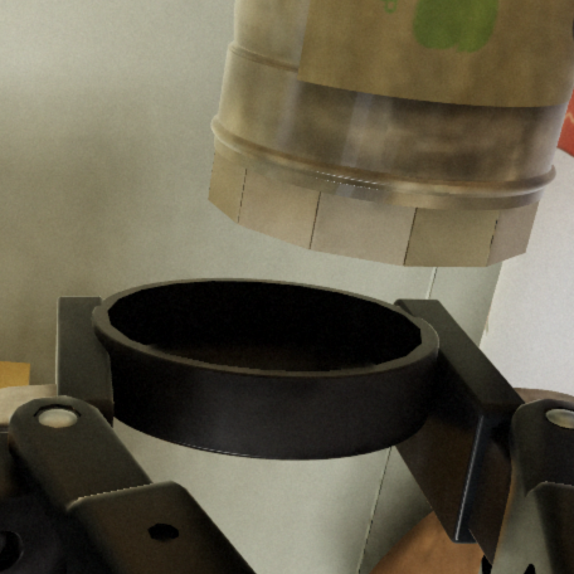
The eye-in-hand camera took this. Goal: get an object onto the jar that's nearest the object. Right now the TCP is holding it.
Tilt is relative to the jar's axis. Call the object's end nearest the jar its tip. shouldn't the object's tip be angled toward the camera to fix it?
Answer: yes
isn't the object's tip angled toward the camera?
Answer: no
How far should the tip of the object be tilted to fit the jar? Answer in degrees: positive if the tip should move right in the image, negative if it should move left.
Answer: +5°
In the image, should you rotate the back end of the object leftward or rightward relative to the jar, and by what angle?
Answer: Leftward, 5°
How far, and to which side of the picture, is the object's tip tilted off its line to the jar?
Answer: 5° to the left
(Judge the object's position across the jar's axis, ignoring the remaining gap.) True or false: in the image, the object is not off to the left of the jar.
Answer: False
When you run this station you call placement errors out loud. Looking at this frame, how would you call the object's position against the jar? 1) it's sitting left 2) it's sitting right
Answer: 1
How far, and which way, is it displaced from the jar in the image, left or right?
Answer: 11.4 mm left
